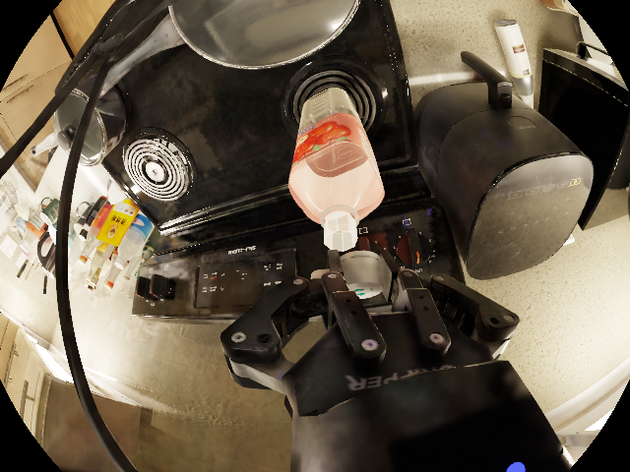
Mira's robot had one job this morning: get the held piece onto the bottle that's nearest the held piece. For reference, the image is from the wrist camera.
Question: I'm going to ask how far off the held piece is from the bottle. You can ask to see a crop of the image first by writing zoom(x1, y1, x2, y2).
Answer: zoom(300, 210, 400, 310)
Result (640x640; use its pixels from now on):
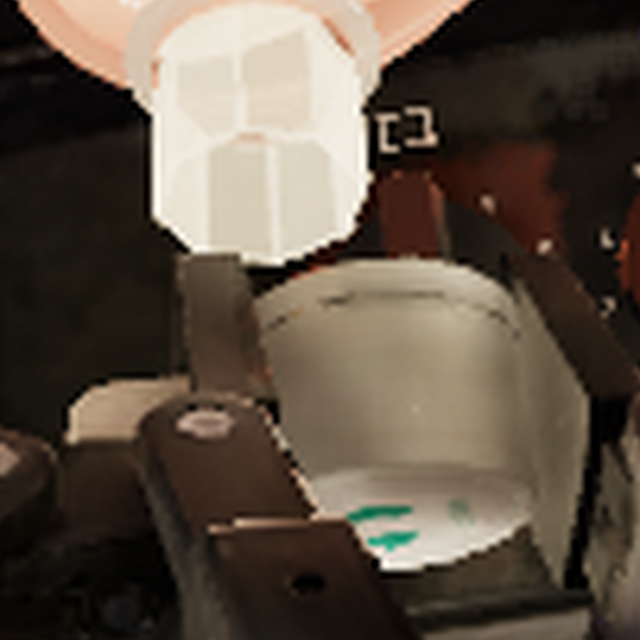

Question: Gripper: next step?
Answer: Tilt the held piece's back end 6° toward the viewer, pivoting on its leading end. Shift the held piece 12.2 mm to the left. Then slide it straight on.
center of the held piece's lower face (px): (375, 329)
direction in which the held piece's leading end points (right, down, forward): [0.00, -0.82, 0.58]

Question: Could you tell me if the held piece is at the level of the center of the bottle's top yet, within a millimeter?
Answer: no
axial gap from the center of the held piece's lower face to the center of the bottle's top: 20.1 mm
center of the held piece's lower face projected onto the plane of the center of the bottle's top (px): (360, 189)
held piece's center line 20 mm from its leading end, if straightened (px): (390, 489)
